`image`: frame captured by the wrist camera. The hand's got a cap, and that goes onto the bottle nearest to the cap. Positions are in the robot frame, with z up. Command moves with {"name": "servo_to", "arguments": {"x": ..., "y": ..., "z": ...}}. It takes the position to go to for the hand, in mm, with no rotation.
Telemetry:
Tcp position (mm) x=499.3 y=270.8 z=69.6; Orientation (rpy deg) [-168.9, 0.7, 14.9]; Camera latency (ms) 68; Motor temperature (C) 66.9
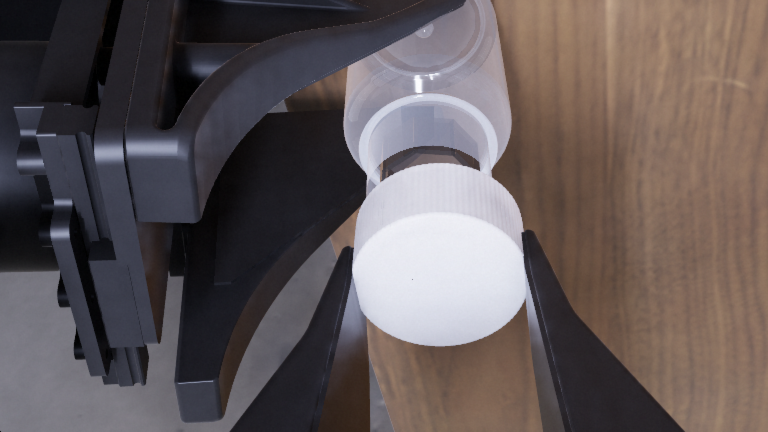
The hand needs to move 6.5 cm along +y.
{"name": "servo_to", "arguments": {"x": 499.3, "y": 335.8, "z": 69.6}}
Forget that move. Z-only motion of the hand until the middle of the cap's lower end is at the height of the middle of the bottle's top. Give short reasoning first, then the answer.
Now at x=499.3 y=270.8 z=69.6
Move by x=0.0 y=0.0 z=-25.9
x: 499.3 + 0.0 = 499.3
y: 270.8 + 0.0 = 270.8
z: 69.6 - 25.9 = 43.7
So: {"name": "servo_to", "arguments": {"x": 499.3, "y": 270.8, "z": 43.7}}
